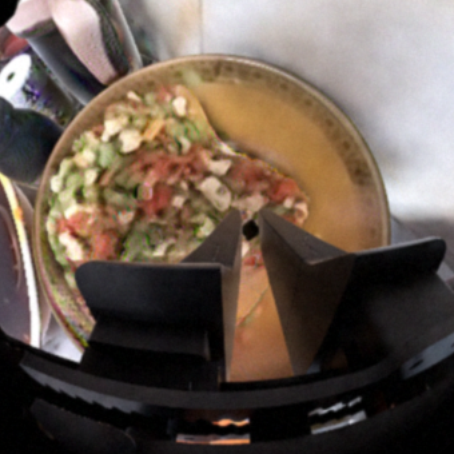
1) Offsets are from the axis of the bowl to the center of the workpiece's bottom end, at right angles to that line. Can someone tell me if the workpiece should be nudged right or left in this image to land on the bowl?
It should be nudged left.
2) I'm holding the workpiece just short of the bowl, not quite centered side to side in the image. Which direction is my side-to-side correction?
Leftward.
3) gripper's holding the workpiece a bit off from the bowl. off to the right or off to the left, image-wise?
to the right
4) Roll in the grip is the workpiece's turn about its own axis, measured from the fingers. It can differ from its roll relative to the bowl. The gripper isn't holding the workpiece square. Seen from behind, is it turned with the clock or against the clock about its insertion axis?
It's turned against the clock.
